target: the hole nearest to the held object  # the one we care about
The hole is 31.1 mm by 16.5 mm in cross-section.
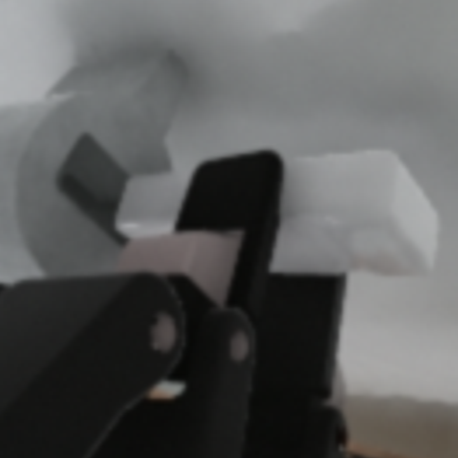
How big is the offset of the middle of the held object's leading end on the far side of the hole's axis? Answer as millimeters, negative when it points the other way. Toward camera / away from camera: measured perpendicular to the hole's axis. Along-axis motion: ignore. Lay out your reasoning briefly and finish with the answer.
Leading end at [153, 225], hole at [107, 193]
Gap along the axis ≈ 3.3 mm
Pushed straight in, it lands at [144, 224]
Its miss has a component of 38.7 px farther from the camera
Scale that way ≈ 2.79 px/mm
Offset = 38.7 / 2.79 = 13.9 mm
Answer: 13.9

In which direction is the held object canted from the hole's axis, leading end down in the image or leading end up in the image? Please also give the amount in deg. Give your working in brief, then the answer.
Leading end at [153, 225]
50 mm back along its center line: [322, 219]
If it were straight, that would be at [322, 234]
The difference has a component of 15.0 px up in the image
At about 4.64 px/mm, that's 15.0 / 4.64 = 3.2 mm
Its rear end leans asin(3.2 / 50) = 4° that way, so its leading end points down in the image
Answer: down, 4°

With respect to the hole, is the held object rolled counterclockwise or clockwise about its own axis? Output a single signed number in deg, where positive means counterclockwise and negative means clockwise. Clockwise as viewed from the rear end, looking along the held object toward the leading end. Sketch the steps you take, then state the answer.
Across its leading end, its midline runs from [145, 250] to [161, 200]
Matched to the hole, that would run from [143, 248] to [163, 202]
So it's rolled about 9° counterclockwise
Answer: 9

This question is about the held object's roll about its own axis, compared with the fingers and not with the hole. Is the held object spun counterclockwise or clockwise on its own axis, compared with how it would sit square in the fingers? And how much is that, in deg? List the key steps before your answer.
Across its leading end, its midline runs from [145, 250] to [161, 200]
Square in the fingers, that would run from [143, 248] to [163, 202]
So it's rolled about 9° counterclockwise
Answer: counterclockwise, 9°

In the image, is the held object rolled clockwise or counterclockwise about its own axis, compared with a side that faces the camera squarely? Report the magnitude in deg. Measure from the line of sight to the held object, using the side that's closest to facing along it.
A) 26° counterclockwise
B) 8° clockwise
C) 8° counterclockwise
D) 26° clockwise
D
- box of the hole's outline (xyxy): [50, 128, 154, 253]
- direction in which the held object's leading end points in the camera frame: [-0.81, 0.09, 0.59]
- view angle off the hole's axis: 42°
